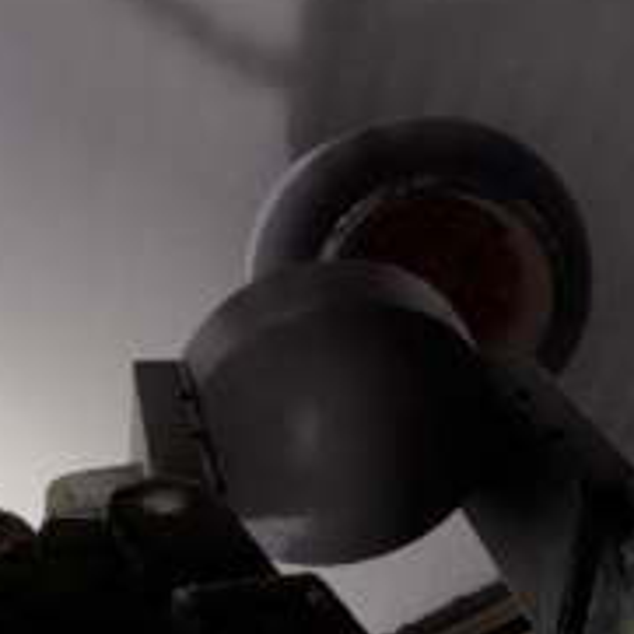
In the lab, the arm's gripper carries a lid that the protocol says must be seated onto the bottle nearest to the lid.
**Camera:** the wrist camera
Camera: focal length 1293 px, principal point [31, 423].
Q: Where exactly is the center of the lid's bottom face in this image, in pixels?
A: [321, 397]
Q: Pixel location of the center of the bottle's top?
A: [443, 300]
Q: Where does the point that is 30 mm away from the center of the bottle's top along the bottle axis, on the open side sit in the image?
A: [481, 321]
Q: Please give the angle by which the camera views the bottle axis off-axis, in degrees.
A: 10
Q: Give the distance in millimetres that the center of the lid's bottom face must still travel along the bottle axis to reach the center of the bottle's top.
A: Can't tell exactly when looking along the axis: roughly 22 to 44 mm. A look from the side would settle it.
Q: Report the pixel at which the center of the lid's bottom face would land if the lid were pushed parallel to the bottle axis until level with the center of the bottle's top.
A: [308, 366]
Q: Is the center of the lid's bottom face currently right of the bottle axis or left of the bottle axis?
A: Left
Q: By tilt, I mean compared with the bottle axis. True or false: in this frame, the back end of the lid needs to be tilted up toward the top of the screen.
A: True
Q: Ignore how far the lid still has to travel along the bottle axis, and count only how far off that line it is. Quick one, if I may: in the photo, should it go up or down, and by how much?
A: Up, 10.4 mm
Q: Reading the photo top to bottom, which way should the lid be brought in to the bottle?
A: Toward the top
